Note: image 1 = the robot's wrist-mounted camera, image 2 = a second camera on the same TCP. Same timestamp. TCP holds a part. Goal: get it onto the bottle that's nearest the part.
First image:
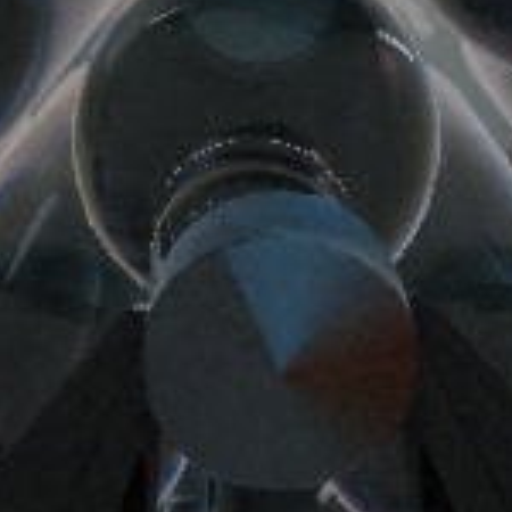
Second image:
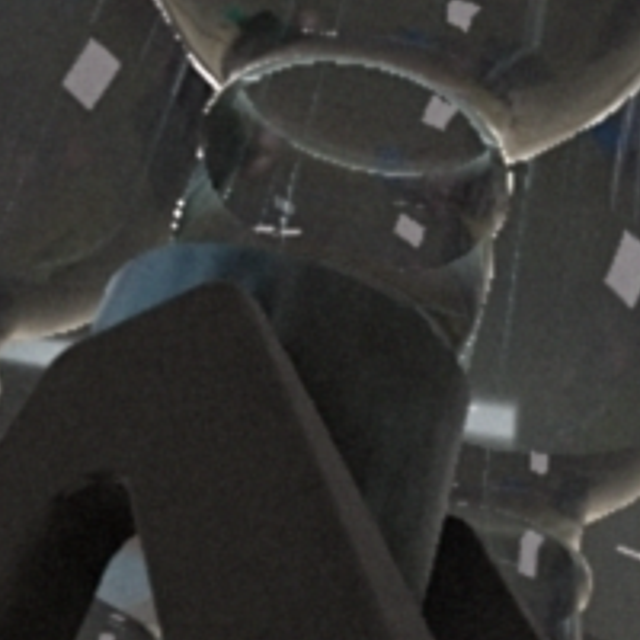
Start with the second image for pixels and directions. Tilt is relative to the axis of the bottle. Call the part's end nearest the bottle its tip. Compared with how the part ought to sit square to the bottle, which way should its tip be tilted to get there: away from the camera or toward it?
Away from the camera
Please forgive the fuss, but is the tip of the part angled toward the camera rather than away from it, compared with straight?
Yes
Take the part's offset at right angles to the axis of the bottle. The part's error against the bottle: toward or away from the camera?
Toward
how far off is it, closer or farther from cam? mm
closer, 2 mm
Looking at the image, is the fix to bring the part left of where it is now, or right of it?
The fix is to bring it right.
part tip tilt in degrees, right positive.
3.7
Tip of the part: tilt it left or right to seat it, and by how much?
Left by 3.7°
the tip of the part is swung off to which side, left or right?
right
